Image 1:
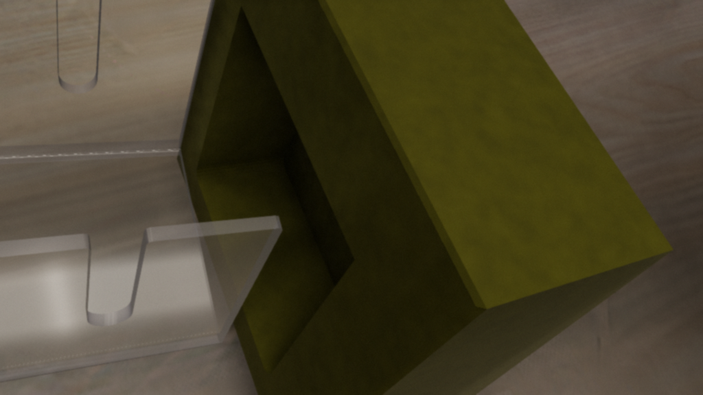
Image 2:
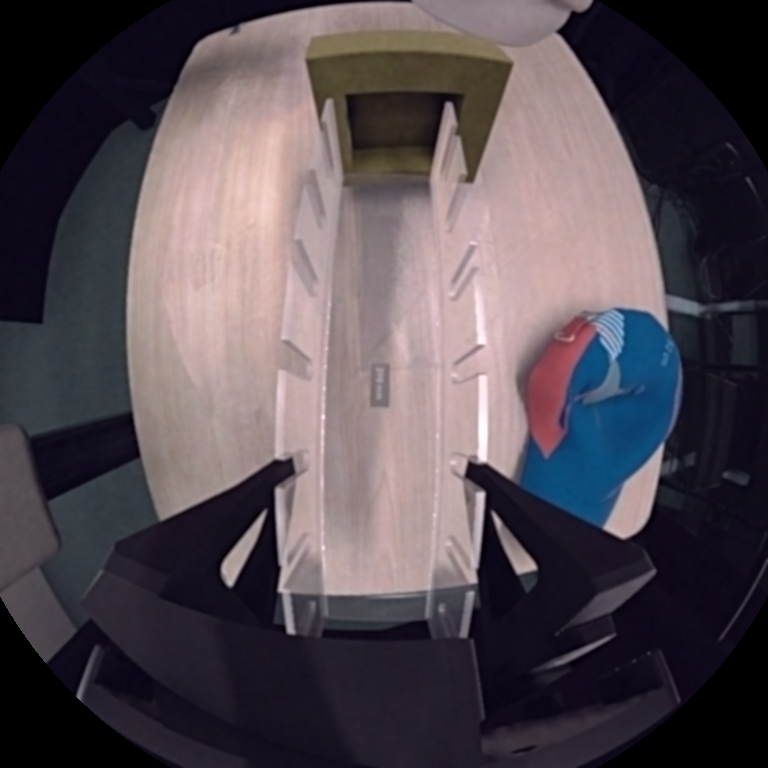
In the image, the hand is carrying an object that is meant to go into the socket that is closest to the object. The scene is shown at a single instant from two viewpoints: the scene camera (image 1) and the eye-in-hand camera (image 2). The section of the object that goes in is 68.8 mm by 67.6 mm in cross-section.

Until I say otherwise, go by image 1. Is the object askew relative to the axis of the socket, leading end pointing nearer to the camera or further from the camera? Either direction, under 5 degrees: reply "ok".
ok
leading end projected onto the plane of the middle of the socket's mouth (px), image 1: (243, 172)
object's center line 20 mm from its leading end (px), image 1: (136, 181)
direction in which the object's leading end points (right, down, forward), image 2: [0.02, -0.99, 0.11]

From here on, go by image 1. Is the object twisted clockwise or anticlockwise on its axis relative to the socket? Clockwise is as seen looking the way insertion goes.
clockwise

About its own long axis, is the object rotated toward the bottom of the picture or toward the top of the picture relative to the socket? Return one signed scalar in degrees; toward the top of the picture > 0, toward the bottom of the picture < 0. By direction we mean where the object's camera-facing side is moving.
-2
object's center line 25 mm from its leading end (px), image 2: (387, 164)
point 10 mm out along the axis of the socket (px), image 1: (218, 213)
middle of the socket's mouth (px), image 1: (255, 206)
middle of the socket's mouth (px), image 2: (402, 134)
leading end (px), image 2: (387, 140)
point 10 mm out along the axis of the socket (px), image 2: (404, 143)
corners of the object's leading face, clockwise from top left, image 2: (327, 98), (451, 102), (433, 179), (339, 176)

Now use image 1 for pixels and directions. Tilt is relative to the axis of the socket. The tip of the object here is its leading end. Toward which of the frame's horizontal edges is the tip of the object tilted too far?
Toward the bottom edge
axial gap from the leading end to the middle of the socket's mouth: 7 mm
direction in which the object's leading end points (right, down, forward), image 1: [0.90, -0.08, 0.43]
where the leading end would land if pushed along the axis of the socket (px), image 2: (386, 134)
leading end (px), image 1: (217, 176)

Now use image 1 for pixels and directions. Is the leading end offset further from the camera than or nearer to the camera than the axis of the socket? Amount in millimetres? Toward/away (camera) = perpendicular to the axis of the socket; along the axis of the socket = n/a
further, 4 mm

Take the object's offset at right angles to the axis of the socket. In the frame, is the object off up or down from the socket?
up

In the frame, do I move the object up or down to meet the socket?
down
